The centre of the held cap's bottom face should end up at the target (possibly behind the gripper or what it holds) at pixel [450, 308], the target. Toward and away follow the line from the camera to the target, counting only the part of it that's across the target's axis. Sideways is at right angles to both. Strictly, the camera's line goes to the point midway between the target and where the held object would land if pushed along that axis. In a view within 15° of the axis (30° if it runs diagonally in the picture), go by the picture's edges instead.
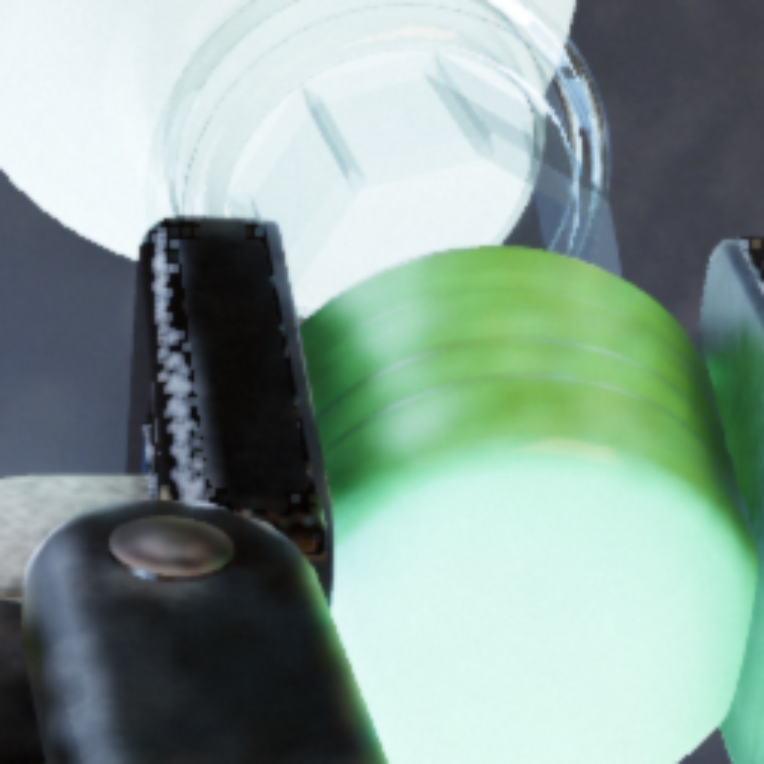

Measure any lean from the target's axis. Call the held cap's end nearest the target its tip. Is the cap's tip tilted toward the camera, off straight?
Yes.
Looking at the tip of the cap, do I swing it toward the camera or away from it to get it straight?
Away
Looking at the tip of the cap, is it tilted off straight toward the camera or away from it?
Toward
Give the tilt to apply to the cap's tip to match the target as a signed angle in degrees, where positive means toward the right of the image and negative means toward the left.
-10°
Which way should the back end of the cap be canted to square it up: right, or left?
It should be canted right.
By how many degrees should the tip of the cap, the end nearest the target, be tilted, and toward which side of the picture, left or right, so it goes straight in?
10° to the left
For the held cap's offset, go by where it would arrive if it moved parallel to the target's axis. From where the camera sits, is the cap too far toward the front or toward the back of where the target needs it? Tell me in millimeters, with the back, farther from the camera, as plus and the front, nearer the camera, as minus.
+5.8 mm
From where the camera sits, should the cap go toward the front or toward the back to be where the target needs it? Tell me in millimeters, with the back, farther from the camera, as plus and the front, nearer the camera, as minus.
-5.8 mm
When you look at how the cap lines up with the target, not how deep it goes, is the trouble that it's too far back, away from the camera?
Yes
